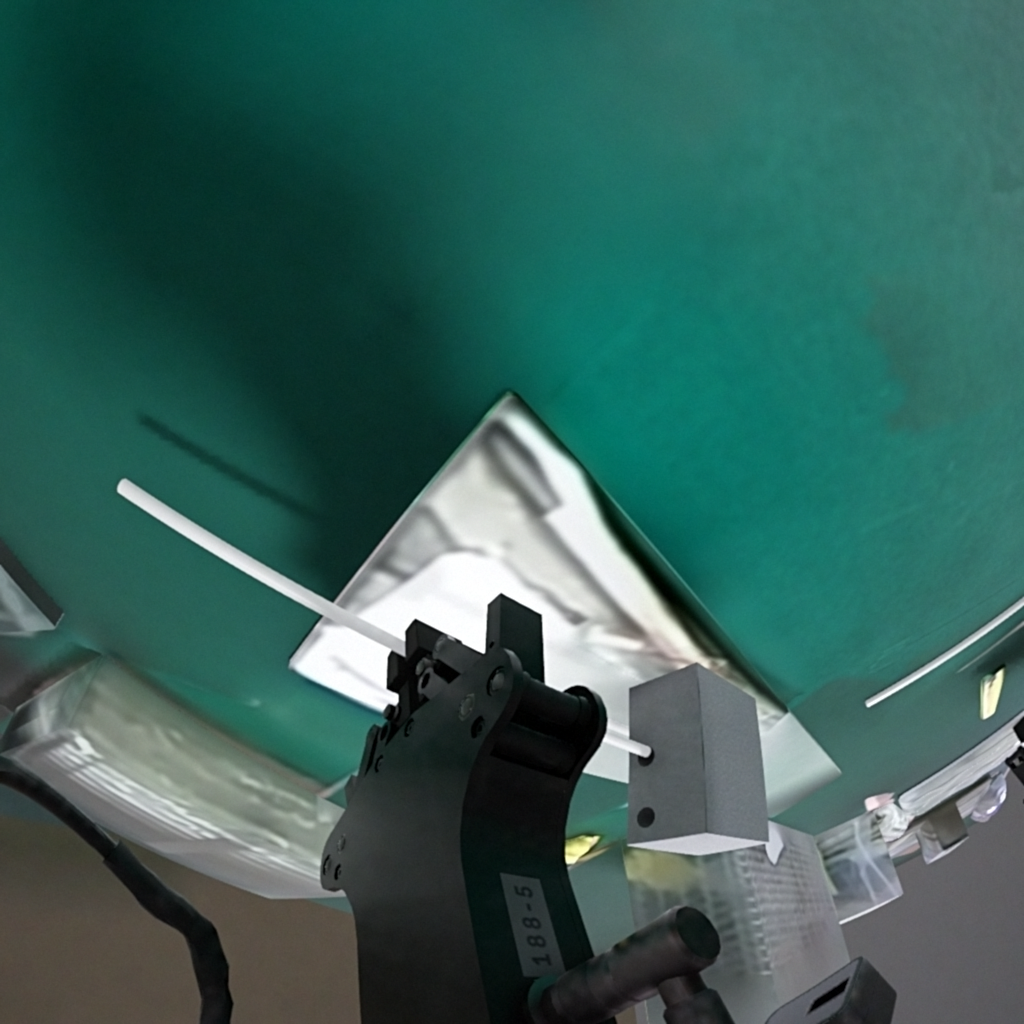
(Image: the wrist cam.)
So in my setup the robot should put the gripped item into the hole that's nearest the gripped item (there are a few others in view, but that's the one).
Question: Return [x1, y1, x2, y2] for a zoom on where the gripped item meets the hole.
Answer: [590, 700, 690, 800]
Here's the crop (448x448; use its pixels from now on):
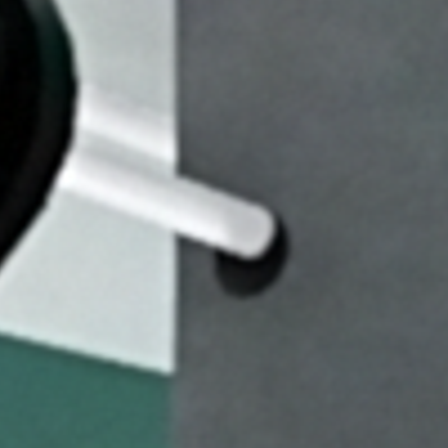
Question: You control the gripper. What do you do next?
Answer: Swing the gripped item's rear end 5° toward the camera, pivoting on its leading end. Shift the gripped item 2 mm down in the image and 2 mm away from the camera. Then guide it straight in.
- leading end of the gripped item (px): [257, 233]
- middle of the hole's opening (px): [251, 254]
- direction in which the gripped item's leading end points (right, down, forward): [0.79, 0.50, 0.35]
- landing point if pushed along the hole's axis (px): [277, 240]
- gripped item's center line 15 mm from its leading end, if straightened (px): [160, 196]
